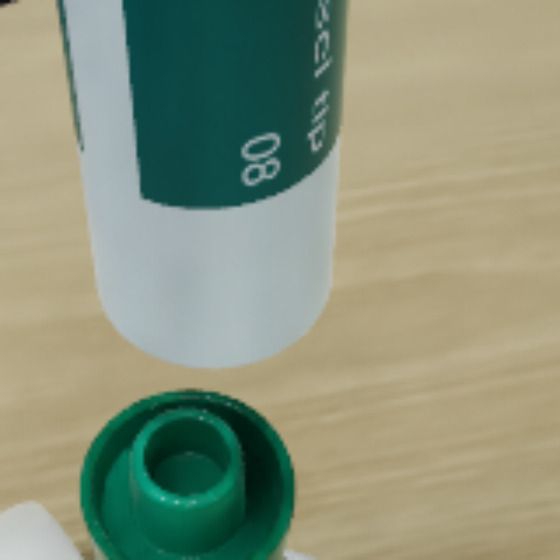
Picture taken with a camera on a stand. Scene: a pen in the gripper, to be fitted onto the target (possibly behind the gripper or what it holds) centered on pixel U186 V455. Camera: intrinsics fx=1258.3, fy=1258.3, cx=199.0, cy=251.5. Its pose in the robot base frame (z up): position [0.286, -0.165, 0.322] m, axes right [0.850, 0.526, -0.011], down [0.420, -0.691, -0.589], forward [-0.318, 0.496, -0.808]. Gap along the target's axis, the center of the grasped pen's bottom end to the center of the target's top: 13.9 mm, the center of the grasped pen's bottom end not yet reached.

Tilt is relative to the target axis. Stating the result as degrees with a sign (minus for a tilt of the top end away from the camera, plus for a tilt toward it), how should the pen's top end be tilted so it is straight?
+4°
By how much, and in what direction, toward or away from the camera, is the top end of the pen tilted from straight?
4° away from the camera
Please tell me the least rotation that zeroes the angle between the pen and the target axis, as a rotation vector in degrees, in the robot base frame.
[2, 3, 0]
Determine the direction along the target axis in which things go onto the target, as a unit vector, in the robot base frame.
[0.00, 0.00, -1.00]
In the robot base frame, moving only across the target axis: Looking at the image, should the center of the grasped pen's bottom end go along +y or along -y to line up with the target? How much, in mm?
8.4 mm -y
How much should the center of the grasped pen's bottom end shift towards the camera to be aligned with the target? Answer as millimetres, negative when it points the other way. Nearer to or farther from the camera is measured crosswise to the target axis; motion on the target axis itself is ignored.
8.3
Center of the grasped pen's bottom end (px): [214, 276]
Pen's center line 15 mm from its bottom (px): [209, 139]
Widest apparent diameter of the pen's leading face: 234 px
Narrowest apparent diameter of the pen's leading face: 182 px
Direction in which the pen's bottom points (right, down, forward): [0.03, 0.64, 0.77]
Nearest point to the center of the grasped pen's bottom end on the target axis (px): [182, 369]
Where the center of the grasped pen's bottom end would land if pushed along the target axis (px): [214, 367]
